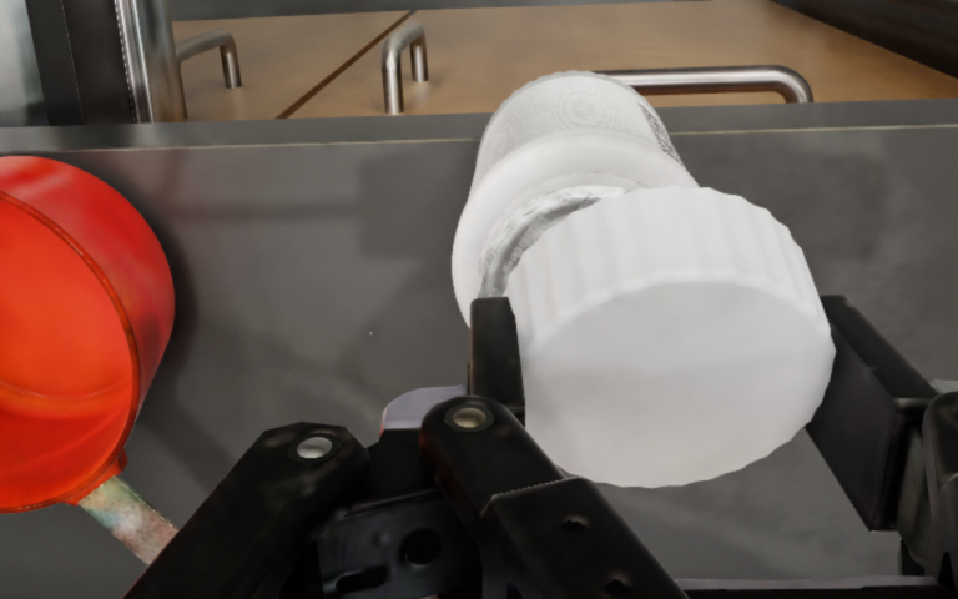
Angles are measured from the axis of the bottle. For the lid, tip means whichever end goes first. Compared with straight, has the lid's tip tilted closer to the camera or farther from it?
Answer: Closer to the camera.
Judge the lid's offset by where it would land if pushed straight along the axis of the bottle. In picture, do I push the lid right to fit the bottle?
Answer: No
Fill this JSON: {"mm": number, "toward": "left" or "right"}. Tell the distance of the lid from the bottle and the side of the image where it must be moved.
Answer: {"mm": 10.2, "toward": "left"}
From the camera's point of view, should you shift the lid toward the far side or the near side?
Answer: The far side
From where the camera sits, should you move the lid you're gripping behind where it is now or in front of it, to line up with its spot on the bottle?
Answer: Behind
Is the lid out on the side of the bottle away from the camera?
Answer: No
